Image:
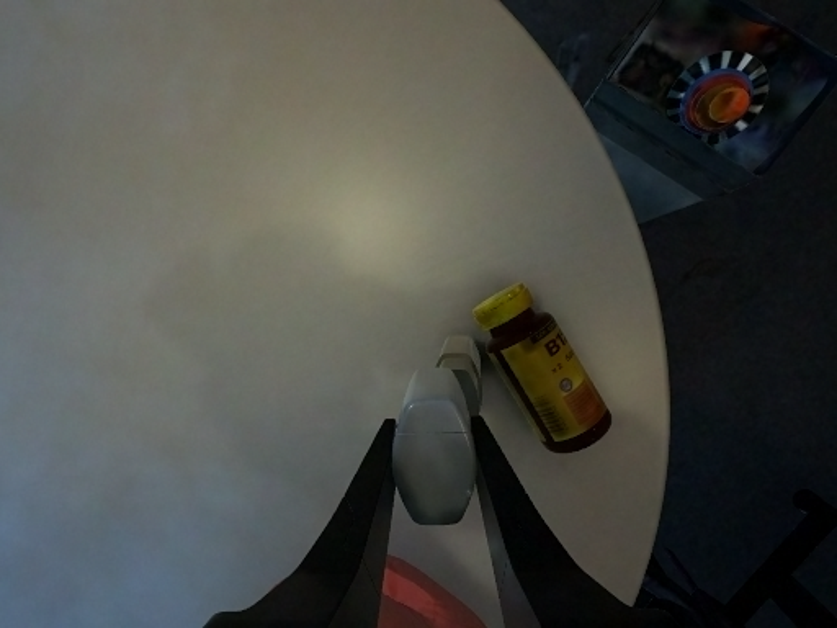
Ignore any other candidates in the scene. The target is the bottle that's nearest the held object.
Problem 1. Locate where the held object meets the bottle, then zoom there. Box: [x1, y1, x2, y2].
[310, 310, 500, 500]
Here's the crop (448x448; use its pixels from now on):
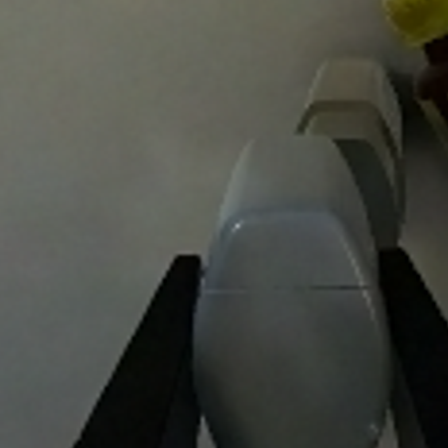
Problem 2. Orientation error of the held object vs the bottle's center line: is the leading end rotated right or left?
left
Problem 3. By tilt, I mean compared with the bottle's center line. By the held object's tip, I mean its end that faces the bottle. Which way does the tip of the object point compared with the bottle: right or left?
Left
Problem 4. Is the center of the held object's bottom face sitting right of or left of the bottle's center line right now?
left
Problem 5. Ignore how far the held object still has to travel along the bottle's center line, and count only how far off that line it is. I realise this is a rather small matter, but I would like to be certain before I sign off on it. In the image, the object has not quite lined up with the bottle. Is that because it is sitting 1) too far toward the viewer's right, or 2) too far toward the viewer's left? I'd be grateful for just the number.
2
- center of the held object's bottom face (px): (294, 250)
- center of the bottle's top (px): (340, 231)
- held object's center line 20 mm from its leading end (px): (293, 291)
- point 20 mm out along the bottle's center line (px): (336, 267)
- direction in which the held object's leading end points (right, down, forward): [0.05, -0.10, 0.99]
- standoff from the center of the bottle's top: 20 mm
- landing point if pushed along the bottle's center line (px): (302, 216)
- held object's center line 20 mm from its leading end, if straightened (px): (284, 292)
